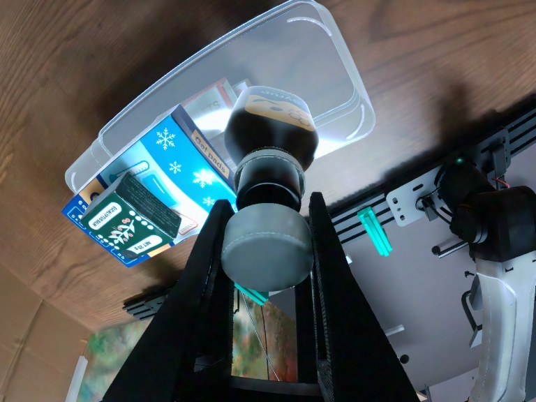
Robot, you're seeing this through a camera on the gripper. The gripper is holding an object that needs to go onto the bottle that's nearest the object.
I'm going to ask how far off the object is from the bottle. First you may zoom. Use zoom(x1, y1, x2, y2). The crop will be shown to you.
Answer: zoom(160, 140, 330, 310)
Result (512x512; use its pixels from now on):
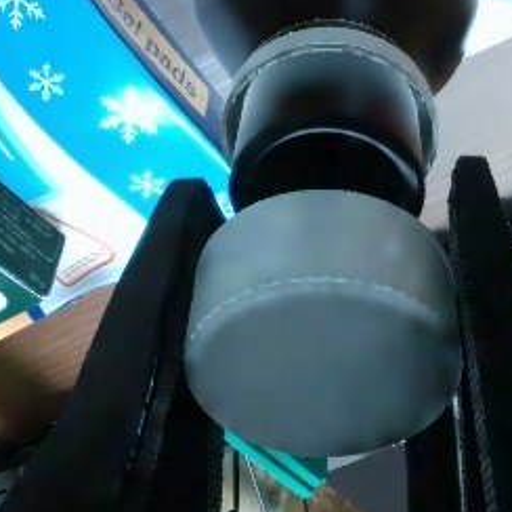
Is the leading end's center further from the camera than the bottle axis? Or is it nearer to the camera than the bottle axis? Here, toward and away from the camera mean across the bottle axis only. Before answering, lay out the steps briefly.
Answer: Leading end at (324, 292), bottle at (326, 197)
Gap along the axis ≈ 11.4 mm
Pushed straight on, it lands at (326, 229)
Its miss has a component of 31.7 px further from the camera
Scale that way ≈ 6.12 px/mm
Offset = 31.7 / 6.12 = 5.2 mm
Final answer: Further
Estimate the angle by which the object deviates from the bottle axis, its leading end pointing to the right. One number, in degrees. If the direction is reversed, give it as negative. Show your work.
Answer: Leading end at (324, 292)
10 mm back along its center line: (322, 355)
If it were straight, that would be at (321, 356)
The difference has a component of 1.2 px to the right
At about 9.14 px/mm, that's 1.2 / 9.14 = 0.1 mm
Its tail end leans asin(0.1 / 10) = 1° that way, so its leading end points to the left
Final answer: -1
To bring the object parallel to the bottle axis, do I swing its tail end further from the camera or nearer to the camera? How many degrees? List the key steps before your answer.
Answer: Leading end at (324, 292)
10 mm back along its center line: (322, 355)
If it were straight, that would be at (321, 356)
The difference has a component of 1.0 px nearer to the camera
At about 5.93 px/mm, that's 1.0 / 5.93 = 0.2 mm
Its tail end leans asin(0.2 / 10) = 1° that way, so its leading end points further from the camera
Final answer: Further, 1°
